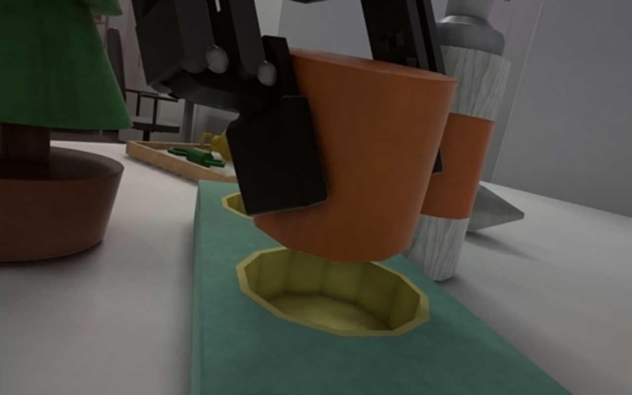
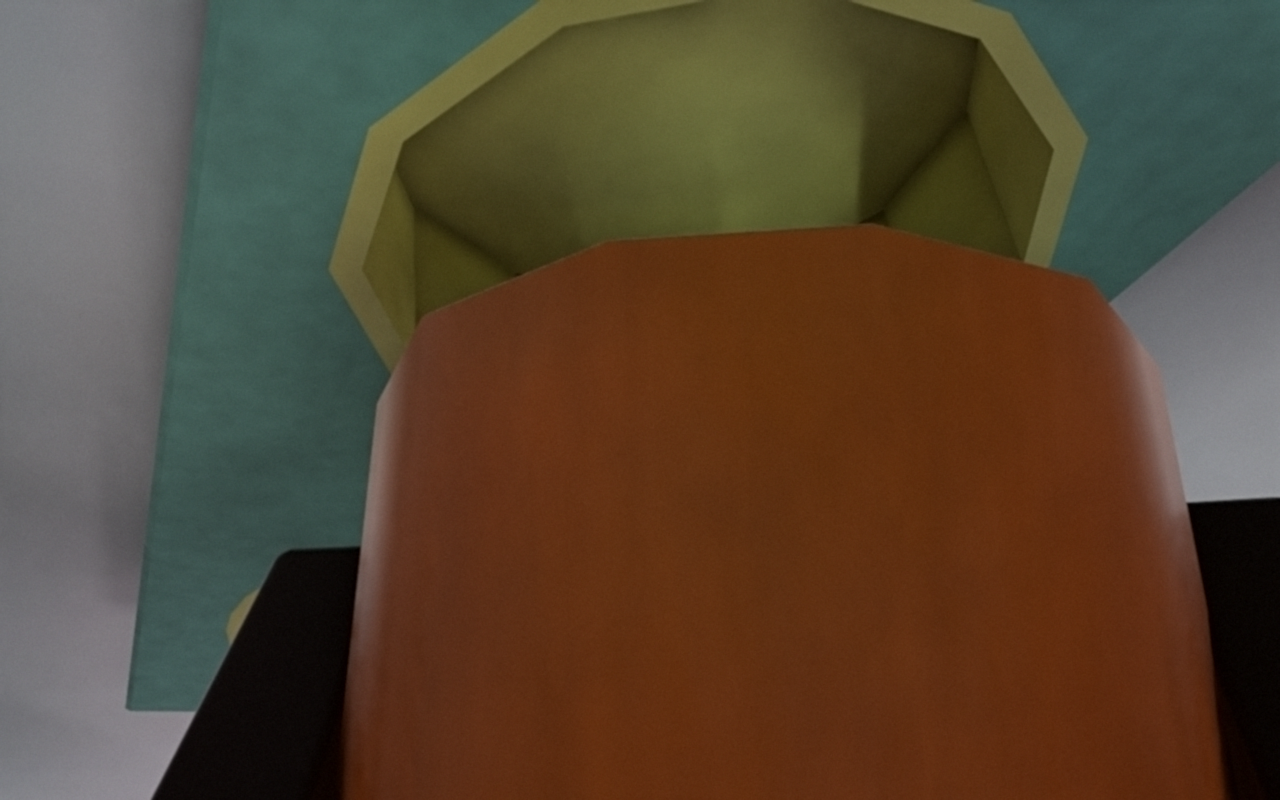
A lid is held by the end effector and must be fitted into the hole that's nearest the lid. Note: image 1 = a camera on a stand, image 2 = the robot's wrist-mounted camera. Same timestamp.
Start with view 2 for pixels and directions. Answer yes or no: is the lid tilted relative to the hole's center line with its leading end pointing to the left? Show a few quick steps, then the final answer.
Leading end at (755, 421)
10 mm back along its center line: (762, 589)
If it were straight, that would be at (786, 580)
The difference has a component of 25.8 px to the left
At about 18.42 px/mm, that's 25.8 / 18.42 = 1.4 mm
Its back end leans asin(1.4 / 10) = 8° that way, so its leading end points to the right
Answer: No

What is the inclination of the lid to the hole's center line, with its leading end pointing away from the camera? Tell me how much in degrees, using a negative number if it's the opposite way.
-6

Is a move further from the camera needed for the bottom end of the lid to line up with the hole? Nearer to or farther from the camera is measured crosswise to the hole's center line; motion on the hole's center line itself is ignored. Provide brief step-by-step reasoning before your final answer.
View 2: leading end at (755, 421), hole at (709, 267)
View 1: leading end at (331, 218), hole at (333, 281)
Let g be the gap along the axis, d the offset away from view 2's camera, and s the offset to the right in view 2
s ≈ 1.1 mm
In view 2 it looks 9.3 mm out along the axis: 0.8 g + 0.6 d - 0.01 s = 9.3
In view 1 it looks 15.9 mm out along the axis: 0.92 g - 0.22 d + 0.33 s = 15.9
Solving: g = 15.6 mm, d = -5.3 mm
Answer: Yes
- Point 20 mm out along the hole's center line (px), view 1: (347, 208)
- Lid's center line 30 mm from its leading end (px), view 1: (353, 105)
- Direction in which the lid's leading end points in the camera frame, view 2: [0.01, -0.91, 0.40]
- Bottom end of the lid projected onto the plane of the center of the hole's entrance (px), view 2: (716, 216)
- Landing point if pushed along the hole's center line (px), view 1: (320, 273)
